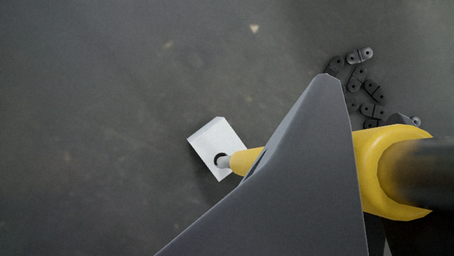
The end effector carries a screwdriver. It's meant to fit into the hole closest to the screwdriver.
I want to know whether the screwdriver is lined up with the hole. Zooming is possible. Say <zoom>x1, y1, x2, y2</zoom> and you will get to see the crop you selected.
<zoom>170, 110, 270, 210</zoom>
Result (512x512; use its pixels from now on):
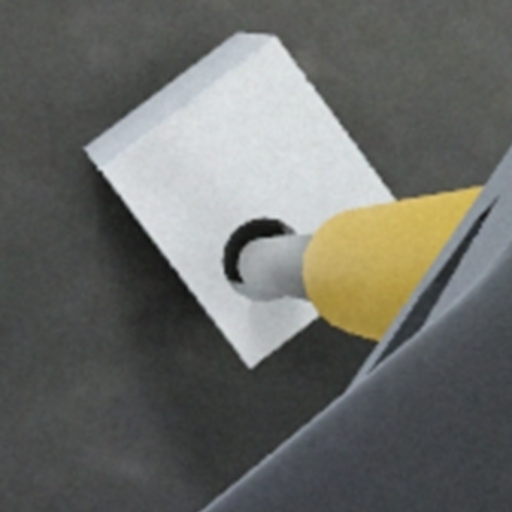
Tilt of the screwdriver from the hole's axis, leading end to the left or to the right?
right
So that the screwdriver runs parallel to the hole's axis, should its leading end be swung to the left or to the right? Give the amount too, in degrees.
left, 3°
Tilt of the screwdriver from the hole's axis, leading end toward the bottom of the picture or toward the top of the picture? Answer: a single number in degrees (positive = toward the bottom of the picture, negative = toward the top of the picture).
7
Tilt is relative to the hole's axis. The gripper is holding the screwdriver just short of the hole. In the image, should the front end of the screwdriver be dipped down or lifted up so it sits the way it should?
up
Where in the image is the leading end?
(263, 264)
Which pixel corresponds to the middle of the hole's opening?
(264, 259)
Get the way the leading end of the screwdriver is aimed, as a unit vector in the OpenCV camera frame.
[-0.10, 0.08, 0.99]
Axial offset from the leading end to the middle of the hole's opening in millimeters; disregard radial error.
Hard to tell from nearly end-on: about 0 to 5 mm. A side view would help.
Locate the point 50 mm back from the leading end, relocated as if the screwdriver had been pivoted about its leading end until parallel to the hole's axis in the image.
(328, 324)
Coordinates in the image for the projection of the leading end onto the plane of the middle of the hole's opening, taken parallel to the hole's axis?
(262, 263)
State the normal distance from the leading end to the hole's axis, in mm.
0.5 mm
